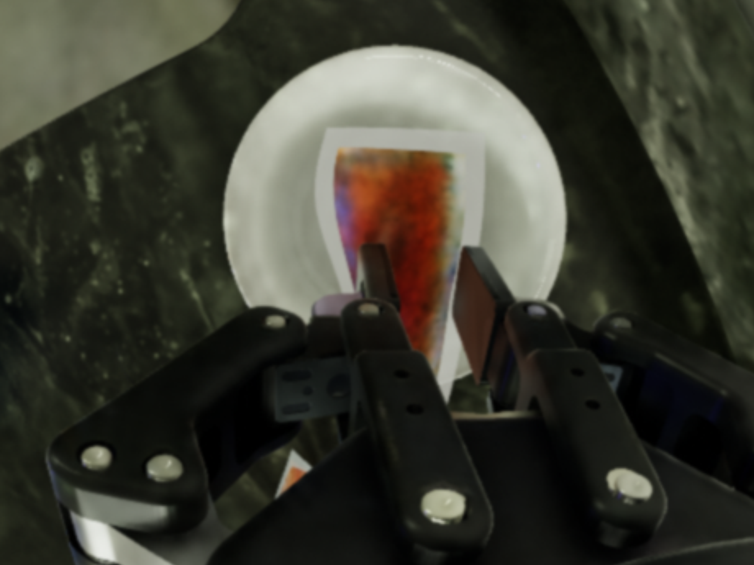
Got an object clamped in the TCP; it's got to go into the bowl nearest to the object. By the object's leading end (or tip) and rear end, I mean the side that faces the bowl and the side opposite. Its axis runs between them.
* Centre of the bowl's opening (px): (401, 214)
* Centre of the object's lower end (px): (385, 291)
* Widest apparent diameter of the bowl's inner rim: 333 px
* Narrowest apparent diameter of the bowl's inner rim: 325 px
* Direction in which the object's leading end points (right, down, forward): [0.01, -0.15, 0.99]
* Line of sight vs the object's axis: 21°

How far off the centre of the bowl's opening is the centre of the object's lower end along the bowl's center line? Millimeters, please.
Unclear when looking along the axis: about 22 to 43 mm. A side view would settle it.
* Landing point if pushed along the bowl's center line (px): (376, 287)

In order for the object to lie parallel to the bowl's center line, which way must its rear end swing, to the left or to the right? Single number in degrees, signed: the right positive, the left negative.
0

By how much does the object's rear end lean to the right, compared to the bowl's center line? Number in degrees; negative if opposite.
0

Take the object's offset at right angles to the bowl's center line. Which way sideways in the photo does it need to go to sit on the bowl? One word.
right

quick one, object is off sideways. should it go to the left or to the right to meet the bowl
to the right

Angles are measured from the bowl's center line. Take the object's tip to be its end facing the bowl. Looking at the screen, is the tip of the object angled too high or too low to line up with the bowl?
Too high

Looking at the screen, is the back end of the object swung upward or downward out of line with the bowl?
downward

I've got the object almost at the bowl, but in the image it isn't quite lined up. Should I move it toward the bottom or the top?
top

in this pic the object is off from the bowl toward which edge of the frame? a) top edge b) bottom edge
b
